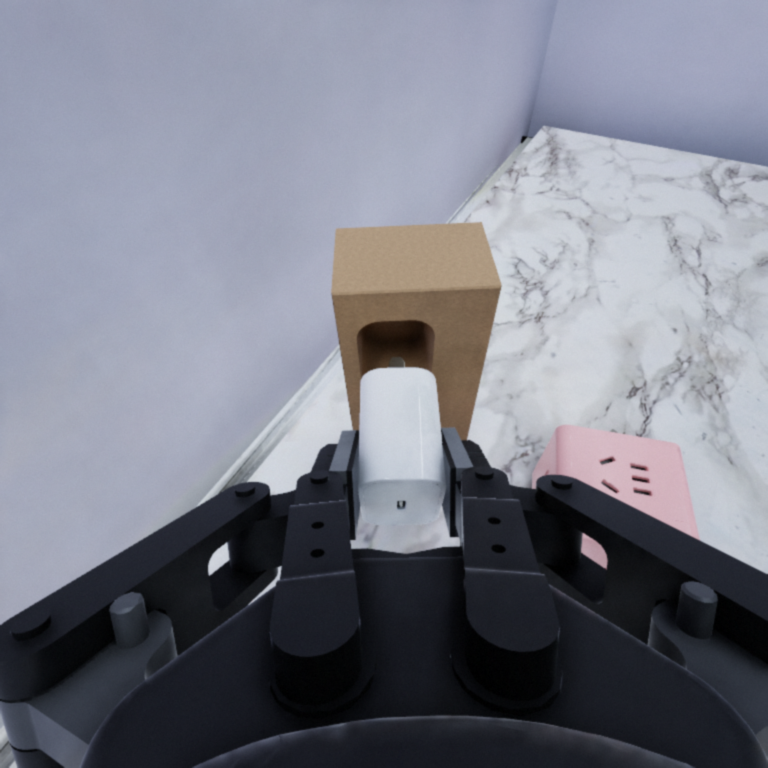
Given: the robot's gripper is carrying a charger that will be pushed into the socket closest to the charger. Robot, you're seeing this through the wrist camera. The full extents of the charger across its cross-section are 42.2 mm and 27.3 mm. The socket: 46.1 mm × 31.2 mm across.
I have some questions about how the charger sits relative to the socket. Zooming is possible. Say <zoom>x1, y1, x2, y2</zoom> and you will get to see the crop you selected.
<zoom>220, 260, 500, 540</zoom>
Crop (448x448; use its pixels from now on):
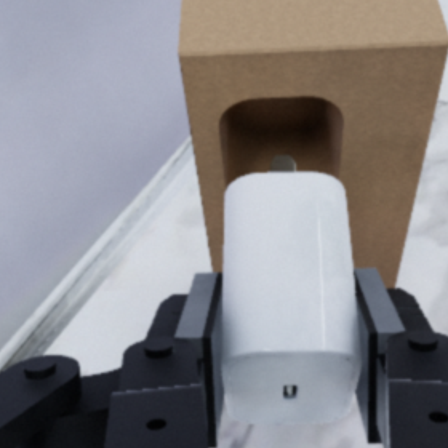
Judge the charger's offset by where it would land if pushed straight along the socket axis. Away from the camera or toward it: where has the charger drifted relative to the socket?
Toward it
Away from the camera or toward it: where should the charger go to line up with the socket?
Away from it
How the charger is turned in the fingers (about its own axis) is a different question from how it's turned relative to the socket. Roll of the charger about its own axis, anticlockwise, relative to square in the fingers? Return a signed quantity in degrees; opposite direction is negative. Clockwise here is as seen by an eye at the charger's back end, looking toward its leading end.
-1
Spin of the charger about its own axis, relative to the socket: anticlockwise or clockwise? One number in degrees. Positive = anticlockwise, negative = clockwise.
-1
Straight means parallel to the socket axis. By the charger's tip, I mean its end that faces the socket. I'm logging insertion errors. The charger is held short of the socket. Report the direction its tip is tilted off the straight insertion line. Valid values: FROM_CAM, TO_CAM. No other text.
TO_CAM
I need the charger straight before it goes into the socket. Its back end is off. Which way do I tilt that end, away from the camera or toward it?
Toward the camera.
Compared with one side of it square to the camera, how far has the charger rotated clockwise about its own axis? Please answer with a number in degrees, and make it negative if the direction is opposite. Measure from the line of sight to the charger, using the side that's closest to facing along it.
2
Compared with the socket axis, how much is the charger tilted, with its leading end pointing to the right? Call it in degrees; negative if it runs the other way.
1
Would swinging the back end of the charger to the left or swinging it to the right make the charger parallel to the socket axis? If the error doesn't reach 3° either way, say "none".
none
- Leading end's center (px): [282, 172]
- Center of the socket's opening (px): [281, 161]
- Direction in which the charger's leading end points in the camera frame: [-0.01, -0.81, 0.58]
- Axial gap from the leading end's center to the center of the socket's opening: 6.2 mm
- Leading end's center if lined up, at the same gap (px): [282, 179]
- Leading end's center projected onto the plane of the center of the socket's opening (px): [280, 154]
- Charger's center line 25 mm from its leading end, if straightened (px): [287, 253]
